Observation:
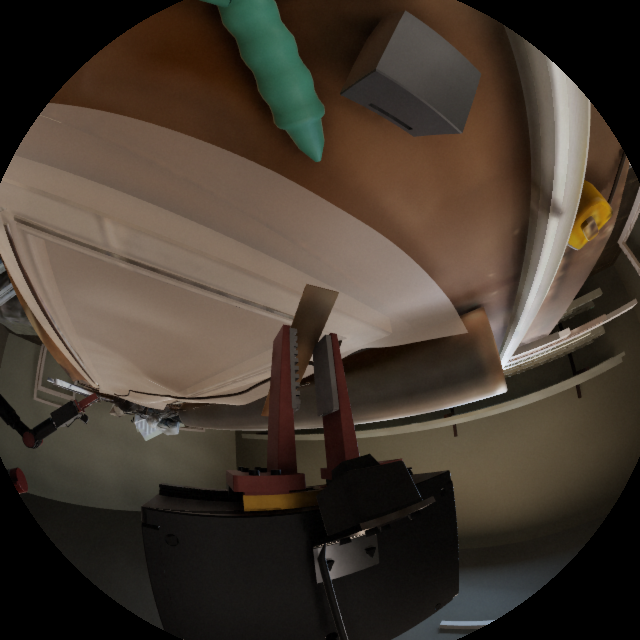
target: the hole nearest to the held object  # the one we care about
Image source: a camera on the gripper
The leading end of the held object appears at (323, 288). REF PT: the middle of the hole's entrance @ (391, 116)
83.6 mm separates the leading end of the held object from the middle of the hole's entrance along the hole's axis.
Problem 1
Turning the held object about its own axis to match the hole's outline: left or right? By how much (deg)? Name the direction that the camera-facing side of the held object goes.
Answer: right, 3°
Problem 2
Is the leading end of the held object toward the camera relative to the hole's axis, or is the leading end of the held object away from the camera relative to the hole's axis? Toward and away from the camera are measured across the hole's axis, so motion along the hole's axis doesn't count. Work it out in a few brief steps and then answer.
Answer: Leading end at (323, 288), hole at (391, 116)
Gap along the axis ≈ 83.6 mm
Pushed straight in, it lands at (385, 132)
Its miss has a component of 16.3 px away from the camera
Scale that way ≈ 0.83 px/mm
Offset = 16.3 / 0.83 = 19.6 mm
Answer: away
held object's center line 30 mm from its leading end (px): (304, 336)
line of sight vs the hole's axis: 65°
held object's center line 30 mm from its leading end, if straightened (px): (304, 336)
